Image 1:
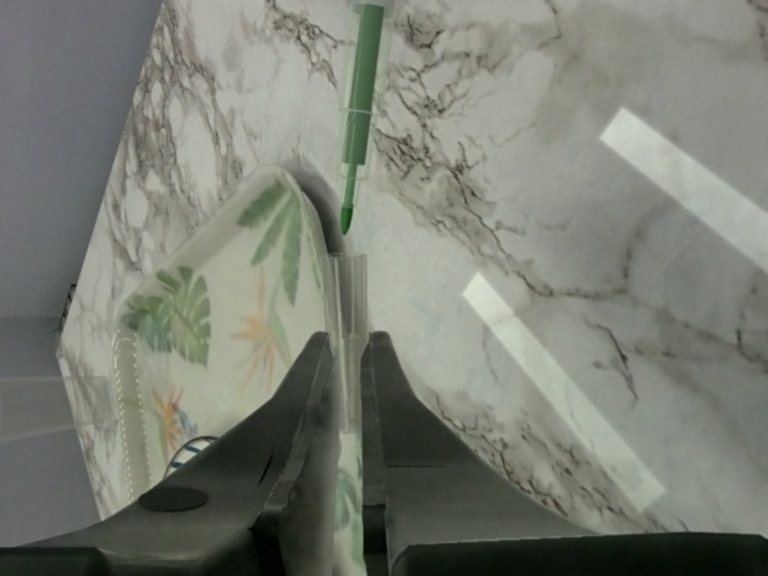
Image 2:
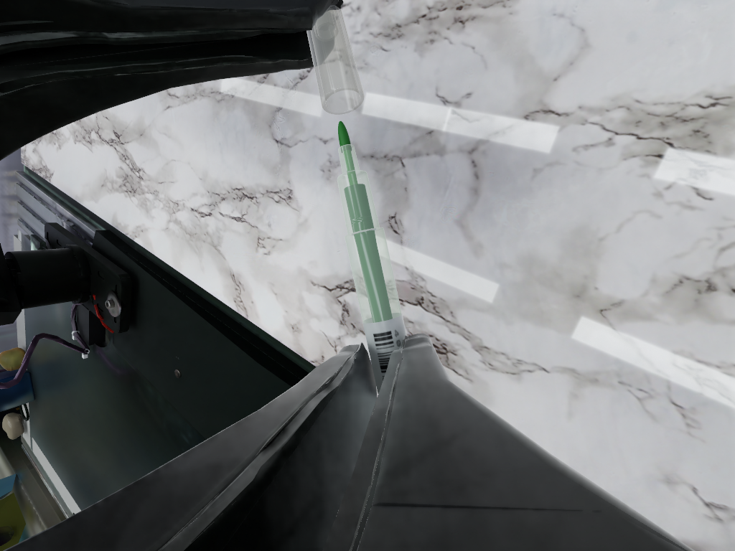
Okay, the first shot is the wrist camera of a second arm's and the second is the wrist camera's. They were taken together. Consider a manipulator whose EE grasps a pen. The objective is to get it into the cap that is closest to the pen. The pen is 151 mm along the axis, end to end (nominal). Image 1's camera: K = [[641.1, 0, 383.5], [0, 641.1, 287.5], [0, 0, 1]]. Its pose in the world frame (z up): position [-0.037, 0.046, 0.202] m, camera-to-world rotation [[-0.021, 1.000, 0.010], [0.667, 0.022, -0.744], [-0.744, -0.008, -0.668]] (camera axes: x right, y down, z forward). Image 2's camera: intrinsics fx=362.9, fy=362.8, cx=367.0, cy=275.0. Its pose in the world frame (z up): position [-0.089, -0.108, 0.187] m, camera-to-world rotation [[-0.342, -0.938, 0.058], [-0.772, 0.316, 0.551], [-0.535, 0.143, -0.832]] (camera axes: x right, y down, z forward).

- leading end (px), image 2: [340, 120]
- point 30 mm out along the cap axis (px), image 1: [340, 120]

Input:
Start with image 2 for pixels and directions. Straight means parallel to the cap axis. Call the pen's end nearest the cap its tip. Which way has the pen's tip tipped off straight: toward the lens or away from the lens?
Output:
Toward the lens, by 9°.
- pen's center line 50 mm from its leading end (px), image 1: [373, 3]
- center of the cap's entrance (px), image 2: [343, 101]
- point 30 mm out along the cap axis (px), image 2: [371, 220]
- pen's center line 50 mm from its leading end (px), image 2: [383, 324]
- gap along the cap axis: 4.6 mm
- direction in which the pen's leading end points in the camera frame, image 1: [-0.13, 0.98, 0.13]
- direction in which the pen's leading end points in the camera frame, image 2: [-0.21, -0.98, -0.04]
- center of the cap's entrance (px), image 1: [344, 255]
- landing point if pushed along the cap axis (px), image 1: [344, 255]
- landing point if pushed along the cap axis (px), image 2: [336, 103]

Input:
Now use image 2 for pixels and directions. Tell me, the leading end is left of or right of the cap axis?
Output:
left

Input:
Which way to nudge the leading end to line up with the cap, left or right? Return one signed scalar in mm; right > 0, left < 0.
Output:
1.8
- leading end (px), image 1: [344, 235]

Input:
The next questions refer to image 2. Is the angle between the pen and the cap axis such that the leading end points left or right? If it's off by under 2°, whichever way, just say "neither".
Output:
neither

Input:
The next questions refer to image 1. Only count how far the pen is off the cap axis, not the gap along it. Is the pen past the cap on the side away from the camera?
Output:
No
